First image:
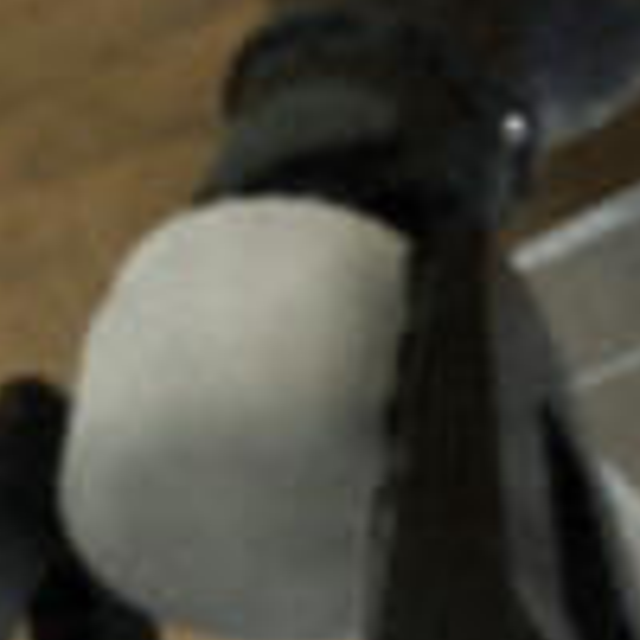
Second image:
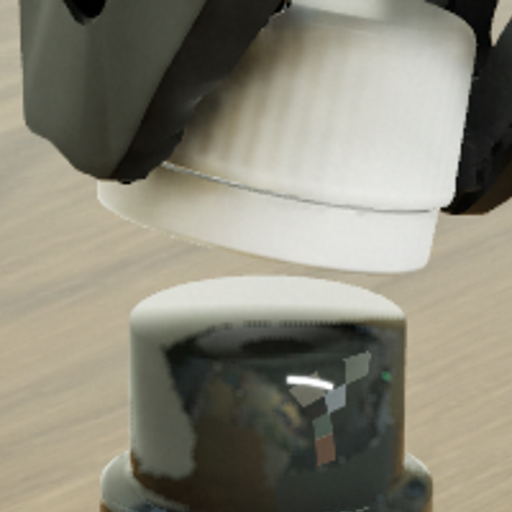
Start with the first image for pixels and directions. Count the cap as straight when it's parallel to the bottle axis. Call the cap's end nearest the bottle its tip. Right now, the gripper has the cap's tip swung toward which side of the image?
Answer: Left
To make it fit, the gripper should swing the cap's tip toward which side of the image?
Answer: Right
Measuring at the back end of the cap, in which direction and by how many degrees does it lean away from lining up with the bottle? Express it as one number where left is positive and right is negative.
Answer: -10°
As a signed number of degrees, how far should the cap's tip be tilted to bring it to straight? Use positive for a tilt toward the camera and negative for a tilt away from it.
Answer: +10°
